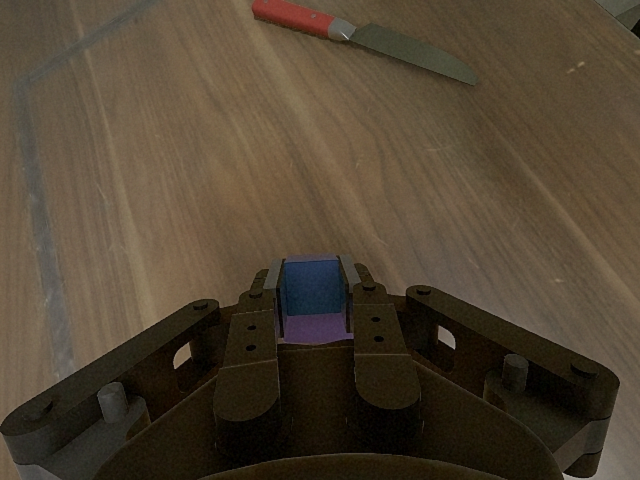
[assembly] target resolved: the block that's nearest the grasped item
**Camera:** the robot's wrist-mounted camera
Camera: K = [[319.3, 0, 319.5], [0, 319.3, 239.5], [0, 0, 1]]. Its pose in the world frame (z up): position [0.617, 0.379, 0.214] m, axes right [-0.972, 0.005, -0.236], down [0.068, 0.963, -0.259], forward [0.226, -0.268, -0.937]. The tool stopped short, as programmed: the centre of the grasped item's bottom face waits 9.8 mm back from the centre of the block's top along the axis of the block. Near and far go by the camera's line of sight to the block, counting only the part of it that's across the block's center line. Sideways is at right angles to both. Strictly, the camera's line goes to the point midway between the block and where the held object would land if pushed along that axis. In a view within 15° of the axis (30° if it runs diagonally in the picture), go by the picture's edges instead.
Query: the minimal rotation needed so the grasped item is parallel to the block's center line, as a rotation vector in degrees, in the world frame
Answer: [21, 15, 0]

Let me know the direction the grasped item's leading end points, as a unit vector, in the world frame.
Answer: [0.25, -0.35, -0.90]

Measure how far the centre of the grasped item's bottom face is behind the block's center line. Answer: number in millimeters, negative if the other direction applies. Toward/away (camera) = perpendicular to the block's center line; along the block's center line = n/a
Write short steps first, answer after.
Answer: Leading end at (312,277), block at (317,303)
Gap along the axis ≈ 9.8 mm
Pushed straight on, it lands at (316,279)
Its miss has a component of 10.4 px away from the viewer
Scale that way ≈ 1.74 px/mm
Offset = 10.4 / 1.74 = 6.0 mm
=> 6.0

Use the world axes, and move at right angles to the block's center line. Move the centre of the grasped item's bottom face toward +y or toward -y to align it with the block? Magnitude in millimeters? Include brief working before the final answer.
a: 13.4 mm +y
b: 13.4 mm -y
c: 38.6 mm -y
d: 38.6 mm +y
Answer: Move toward the bottom of the picture ≈ 12.0 mm, along [0.41, 0.91, 0.00]
Move away from the viewer ≈ -6.0 mm, along [0.91, -0.41, 0.00]
y: 12.0 × 0.91 + -6.0 × -0.41 = 13.4 mm
=> a

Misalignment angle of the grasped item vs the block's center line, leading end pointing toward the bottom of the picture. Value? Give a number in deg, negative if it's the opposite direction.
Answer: -12

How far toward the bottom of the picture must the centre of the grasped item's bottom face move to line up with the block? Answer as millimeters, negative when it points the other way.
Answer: 12.0

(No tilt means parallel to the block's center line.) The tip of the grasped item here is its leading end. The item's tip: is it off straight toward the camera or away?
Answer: Away, by 23°.

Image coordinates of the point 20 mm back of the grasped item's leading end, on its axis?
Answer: (312,285)

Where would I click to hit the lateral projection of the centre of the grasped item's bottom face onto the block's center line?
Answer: (313,302)

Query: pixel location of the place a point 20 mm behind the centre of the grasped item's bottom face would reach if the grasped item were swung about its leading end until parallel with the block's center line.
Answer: (301,270)

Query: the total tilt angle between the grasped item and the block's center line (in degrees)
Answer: 26°
